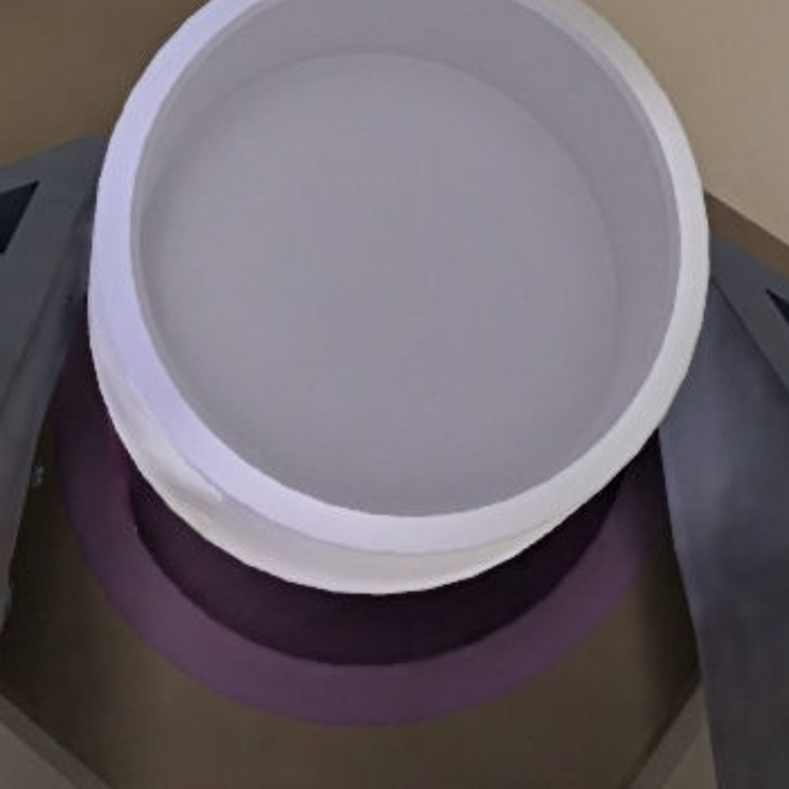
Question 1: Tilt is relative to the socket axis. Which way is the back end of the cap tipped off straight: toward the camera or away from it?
The back end is tipped toward the camera.

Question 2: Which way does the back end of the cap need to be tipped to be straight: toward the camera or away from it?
The back end needs to be tipped away from the camera.

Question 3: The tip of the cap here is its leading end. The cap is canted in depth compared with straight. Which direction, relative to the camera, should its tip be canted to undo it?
Toward the camera

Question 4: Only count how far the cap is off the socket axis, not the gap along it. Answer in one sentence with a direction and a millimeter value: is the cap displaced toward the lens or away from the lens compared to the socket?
It is displaced 3.0 mm toward the lens.

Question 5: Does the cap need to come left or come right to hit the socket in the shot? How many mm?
Left, 0.7 mm

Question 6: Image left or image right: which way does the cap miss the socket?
Image right

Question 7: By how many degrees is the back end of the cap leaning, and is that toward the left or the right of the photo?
8.5°, toward the right.

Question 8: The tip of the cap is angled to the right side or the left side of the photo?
It is angled to the left side.

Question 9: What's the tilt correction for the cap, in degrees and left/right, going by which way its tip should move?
8.5° right
